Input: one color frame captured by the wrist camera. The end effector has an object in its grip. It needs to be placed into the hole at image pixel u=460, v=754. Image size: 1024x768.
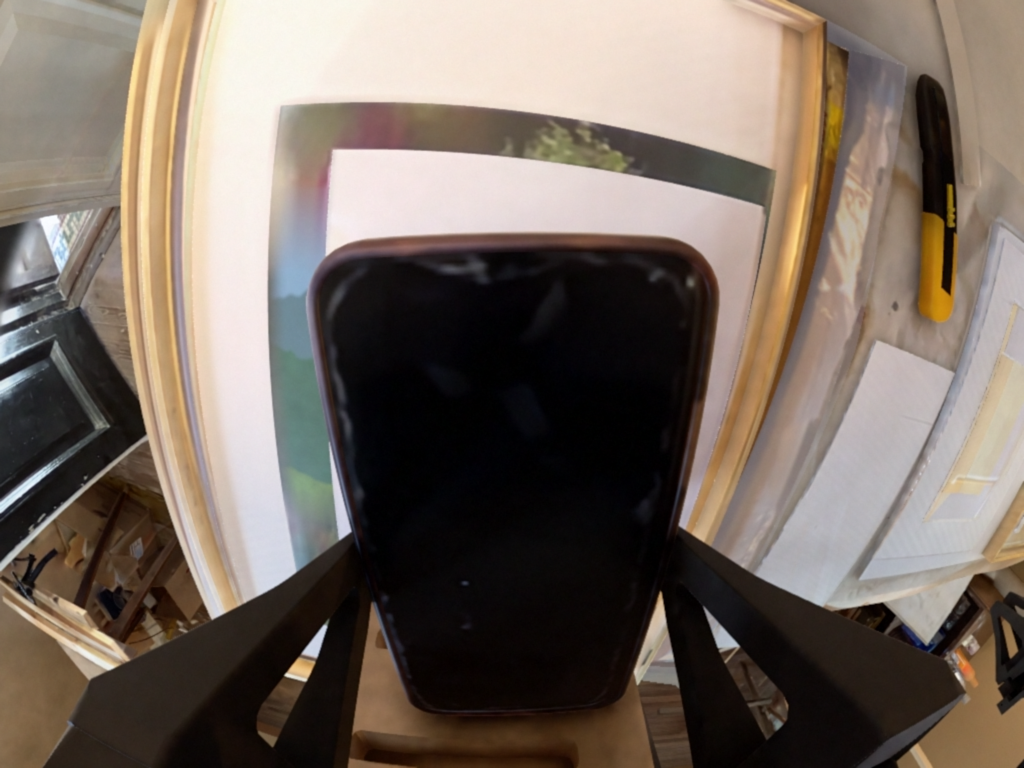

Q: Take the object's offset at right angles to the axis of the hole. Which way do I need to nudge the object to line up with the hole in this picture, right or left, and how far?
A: Left, 22 mm
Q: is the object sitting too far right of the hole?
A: yes
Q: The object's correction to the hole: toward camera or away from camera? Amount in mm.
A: Toward camera, 16 mm.
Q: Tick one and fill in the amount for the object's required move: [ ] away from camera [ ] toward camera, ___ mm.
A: Toward camera, 16 mm
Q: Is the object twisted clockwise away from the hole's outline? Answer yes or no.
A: No
